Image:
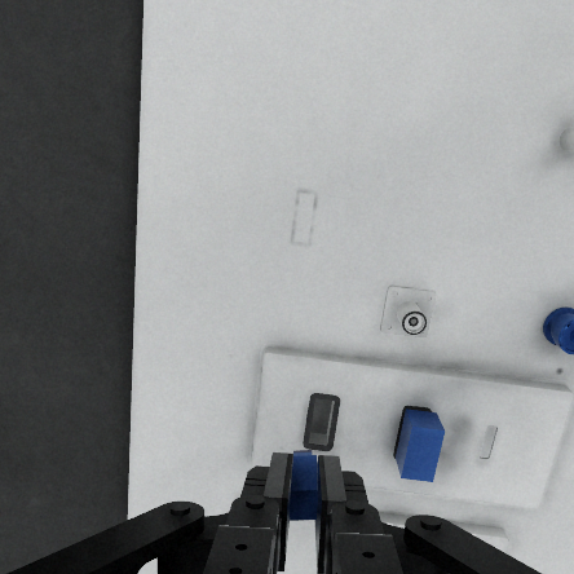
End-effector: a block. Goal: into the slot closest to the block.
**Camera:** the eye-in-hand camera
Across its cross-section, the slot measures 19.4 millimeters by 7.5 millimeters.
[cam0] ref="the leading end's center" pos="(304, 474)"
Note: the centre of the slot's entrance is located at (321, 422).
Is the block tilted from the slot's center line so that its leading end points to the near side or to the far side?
far side

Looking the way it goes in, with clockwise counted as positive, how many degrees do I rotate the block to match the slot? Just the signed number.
+11

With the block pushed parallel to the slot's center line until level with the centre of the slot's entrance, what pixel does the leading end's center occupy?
(305, 440)

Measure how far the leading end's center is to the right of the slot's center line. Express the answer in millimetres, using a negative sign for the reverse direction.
-6.4

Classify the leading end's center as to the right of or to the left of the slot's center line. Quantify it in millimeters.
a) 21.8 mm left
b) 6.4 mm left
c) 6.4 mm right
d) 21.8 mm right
b

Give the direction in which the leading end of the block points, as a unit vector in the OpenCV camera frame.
[0.03, -0.22, 0.98]

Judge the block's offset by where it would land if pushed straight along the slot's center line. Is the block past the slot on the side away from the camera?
Yes

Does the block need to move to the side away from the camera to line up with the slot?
No

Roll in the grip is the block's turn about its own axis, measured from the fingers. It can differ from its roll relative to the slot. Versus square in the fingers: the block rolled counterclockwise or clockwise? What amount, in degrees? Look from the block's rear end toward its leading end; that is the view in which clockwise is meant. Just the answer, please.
6 degrees counterclockwise
